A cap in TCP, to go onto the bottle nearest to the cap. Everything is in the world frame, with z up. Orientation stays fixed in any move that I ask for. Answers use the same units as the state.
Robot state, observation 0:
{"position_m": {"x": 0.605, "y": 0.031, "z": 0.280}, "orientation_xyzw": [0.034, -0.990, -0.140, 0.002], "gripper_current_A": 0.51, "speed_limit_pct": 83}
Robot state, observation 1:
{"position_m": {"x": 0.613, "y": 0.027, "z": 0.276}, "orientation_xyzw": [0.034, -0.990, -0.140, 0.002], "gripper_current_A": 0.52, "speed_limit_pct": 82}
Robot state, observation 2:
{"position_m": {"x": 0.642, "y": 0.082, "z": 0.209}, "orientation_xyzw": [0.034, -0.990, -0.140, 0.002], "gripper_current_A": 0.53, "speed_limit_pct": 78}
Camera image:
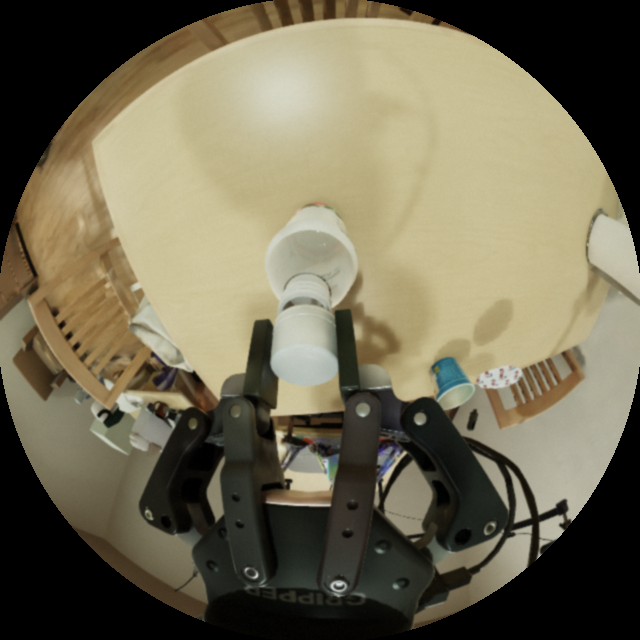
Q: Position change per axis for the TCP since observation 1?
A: {"x": 0.029, "y": 0.055, "z": -0.067}
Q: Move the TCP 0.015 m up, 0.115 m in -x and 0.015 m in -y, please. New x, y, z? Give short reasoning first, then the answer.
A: Now at {"x": 0.642, "y": 0.082, "z": 0.209}
Move by {"x": -0.115, "y": -0.015, "z": 0.015}
x: 0.642 - 0.115 = 0.527
y: 0.082 - 0.015 = 0.067
z: 0.209 + 0.015 = 0.224
So: {"x": 0.527, "y": 0.067, "z": 0.224}
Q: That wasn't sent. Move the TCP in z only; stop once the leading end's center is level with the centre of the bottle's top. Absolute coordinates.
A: {"x": 0.642, "y": 0.082, "z": 0.207}
